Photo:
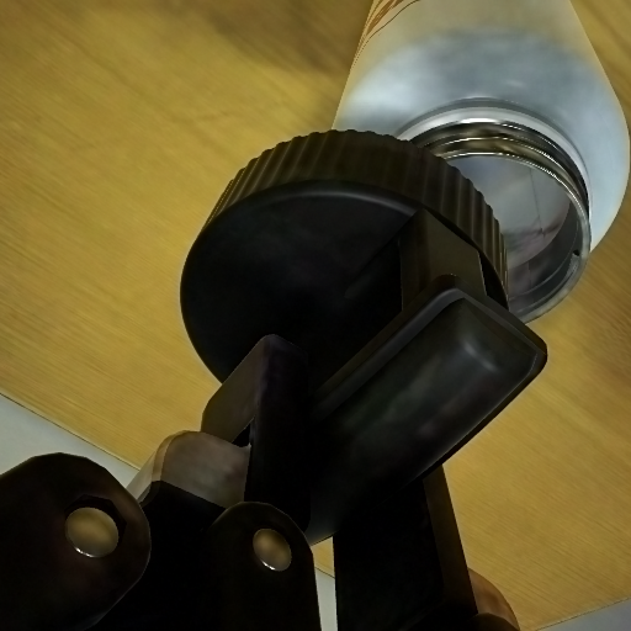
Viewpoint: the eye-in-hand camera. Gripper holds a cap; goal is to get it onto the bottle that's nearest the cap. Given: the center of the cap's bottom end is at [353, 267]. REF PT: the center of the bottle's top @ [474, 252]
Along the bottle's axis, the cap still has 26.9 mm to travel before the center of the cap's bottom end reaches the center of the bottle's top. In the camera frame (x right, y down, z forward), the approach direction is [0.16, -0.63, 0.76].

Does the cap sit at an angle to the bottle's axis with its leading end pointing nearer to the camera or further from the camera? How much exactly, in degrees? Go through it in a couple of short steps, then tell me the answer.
Leading end at [353, 267]
50 mm back along its center line: [314, 437]
If it were straight, that would be at [319, 434]
The difference has a component of 3.0 px further from the camera
At about 3.79 px/mm, that's 3.0 / 3.79 = 0.8 mm
Its back end leans asin(0.8 / 50) = 1° that way, so its leading end points nearer to the camera
=> nearer, 1°
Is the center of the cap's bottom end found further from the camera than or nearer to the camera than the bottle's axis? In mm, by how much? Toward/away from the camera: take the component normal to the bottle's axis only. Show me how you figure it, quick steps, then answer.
Leading end at [353, 267], bottle at [474, 252]
Gap along the axis ≈ 26.9 mm
Pushed straight on, it lands at [365, 207]
Its miss has a component of 38.8 px nearer to the camera
Scale that way ≈ 3.25 px/mm
Offset = 38.8 / 3.25 = 11.9 mm
=> nearer, 11.9 mm
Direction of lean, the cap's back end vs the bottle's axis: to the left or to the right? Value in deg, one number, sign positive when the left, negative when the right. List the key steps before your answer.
Leading end at [353, 267]
50 mm back along its center line: [314, 437]
If it were straight, that would be at [319, 434]
The difference has a component of 5.6 px to the left
At about 5.73 px/mm, that's 5.6 / 5.73 = 1.0 mm
Its back end leans asin(1.0 / 50) = 1° that way, so its leading end points to the right
=> 1
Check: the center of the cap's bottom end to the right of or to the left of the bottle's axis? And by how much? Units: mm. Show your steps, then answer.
Leading end at [353, 267], bottle at [474, 252]
Gap along the axis ≈ 26.9 mm
Pushed straight on, it lands at [365, 207]
Its miss has a component of 111.7 px to the left
Scale that way ≈ 3.85 px/mm
Offset = 111.7 / 3.85 = 29.0 mm
=> left, 29.0 mm
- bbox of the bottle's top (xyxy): [364, 151, 591, 335]
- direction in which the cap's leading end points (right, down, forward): [0.18, -0.64, 0.74]
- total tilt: 1°
